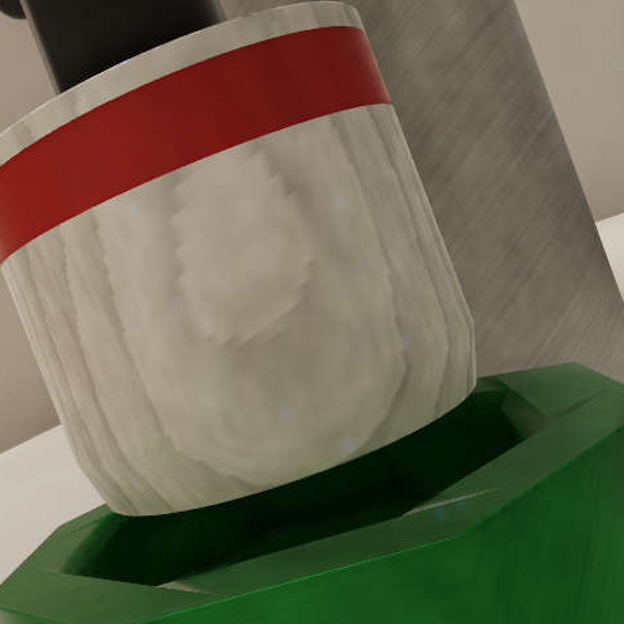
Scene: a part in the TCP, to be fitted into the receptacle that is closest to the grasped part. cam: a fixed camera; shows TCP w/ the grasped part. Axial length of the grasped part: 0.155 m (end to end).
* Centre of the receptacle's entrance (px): (287, 478)
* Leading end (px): (284, 441)
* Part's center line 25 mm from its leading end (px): (215, 261)
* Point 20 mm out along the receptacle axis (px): (231, 329)
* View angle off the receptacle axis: 78°
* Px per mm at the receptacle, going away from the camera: 1.7
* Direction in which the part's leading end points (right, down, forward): [0.36, 0.93, 0.03]
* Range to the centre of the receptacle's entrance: 11.4 cm
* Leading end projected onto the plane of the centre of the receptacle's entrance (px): (294, 467)
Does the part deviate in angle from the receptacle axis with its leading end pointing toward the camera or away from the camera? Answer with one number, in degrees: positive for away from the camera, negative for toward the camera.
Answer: 0
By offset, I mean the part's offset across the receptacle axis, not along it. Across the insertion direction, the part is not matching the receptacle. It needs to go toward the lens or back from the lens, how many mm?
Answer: Toward the lens, 4.5 mm.
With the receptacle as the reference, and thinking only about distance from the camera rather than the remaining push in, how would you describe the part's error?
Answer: Further from the camera than the target
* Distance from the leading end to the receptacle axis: 4.7 mm
